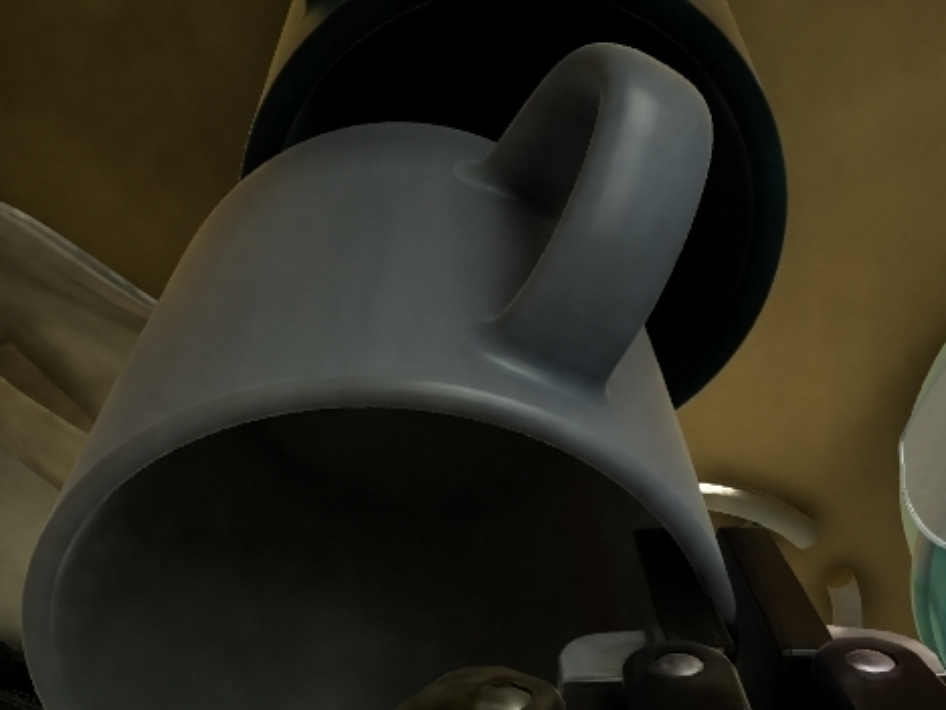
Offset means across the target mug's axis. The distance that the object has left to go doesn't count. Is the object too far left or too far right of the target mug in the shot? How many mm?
Left, 18 mm

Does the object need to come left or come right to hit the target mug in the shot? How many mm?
Right, 18 mm

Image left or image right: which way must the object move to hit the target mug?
Image right

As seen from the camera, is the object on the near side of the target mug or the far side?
far

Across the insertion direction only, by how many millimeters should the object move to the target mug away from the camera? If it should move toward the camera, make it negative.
-12 mm

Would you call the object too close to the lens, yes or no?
No
